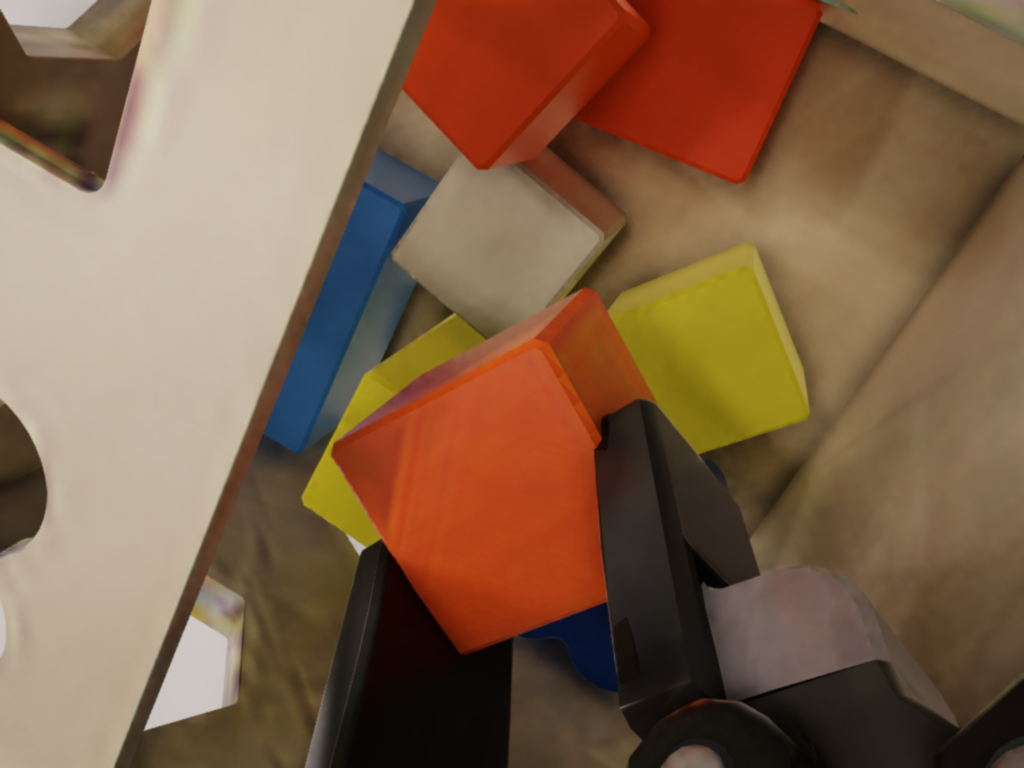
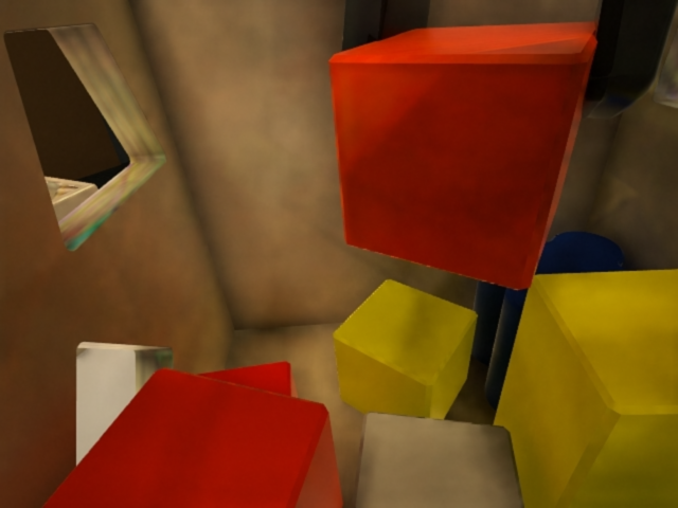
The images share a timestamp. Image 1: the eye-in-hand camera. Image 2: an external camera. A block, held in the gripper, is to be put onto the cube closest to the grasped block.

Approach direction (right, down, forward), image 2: [0.08, 0.82, 0.56]
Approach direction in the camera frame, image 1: [0.27, -0.30, 0.92]
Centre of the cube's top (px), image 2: (405, 322)
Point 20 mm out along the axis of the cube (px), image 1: (691, 409)
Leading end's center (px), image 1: (552, 422)
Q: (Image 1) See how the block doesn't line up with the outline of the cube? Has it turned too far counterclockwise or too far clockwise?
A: counterclockwise
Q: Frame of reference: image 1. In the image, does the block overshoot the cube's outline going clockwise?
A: No.
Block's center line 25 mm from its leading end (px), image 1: (502, 498)
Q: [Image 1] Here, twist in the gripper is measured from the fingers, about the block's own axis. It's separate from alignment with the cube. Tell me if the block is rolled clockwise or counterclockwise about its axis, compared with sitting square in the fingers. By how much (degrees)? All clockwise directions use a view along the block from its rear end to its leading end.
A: Clockwise, 4°
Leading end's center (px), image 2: (454, 223)
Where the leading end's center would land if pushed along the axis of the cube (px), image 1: (602, 347)
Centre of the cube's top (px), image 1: (700, 371)
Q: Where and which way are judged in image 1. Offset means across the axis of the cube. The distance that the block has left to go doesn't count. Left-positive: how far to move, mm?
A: -17.3 mm
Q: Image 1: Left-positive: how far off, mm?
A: 17.3 mm
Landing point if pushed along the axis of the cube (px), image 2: (438, 372)
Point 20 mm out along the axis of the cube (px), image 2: (407, 261)
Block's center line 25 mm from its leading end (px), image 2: (470, 64)
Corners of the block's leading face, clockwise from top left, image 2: (341, 246), (410, 179), (558, 203), (527, 296)
